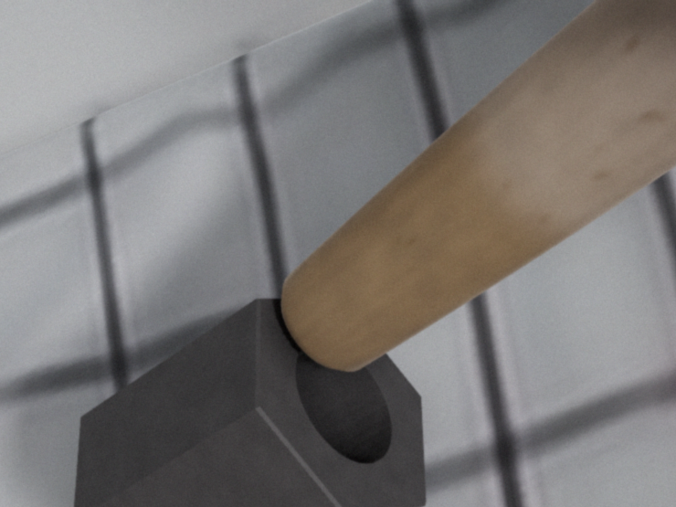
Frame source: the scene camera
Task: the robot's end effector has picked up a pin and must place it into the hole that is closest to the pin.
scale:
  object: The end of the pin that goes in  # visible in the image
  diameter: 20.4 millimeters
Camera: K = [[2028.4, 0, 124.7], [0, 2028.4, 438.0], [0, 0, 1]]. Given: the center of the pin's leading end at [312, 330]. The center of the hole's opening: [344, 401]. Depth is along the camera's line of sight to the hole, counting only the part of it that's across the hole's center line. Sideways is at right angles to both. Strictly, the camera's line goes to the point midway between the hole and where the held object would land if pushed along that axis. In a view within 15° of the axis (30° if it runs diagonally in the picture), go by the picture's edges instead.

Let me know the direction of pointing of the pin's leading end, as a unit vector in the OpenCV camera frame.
[-0.62, 0.49, 0.61]

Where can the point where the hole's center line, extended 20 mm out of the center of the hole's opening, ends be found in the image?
[441, 343]

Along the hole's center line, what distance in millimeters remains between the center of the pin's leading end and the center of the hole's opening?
1 mm

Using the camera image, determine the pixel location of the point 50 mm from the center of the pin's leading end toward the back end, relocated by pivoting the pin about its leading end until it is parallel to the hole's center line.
[567, 167]

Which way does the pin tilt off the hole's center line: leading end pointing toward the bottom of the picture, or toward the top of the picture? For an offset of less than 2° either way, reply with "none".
Down

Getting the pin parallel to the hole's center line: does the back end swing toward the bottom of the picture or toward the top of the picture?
Down
